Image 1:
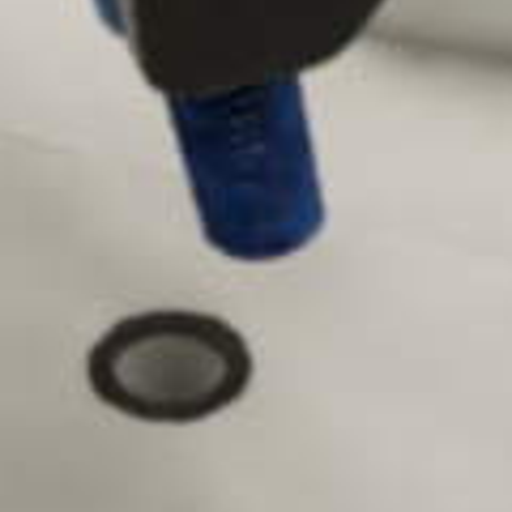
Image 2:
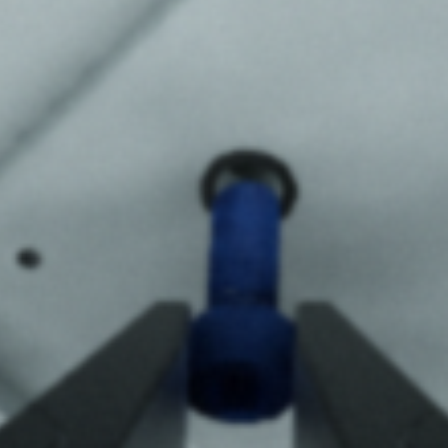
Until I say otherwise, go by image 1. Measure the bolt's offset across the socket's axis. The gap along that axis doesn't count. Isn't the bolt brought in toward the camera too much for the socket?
No
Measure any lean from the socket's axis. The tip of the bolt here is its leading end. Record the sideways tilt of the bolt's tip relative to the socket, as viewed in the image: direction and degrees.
Right, 13°
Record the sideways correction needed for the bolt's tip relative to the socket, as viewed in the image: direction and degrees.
Left, 13°
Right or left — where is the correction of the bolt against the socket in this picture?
Left
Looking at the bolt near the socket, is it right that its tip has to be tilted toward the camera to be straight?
Yes
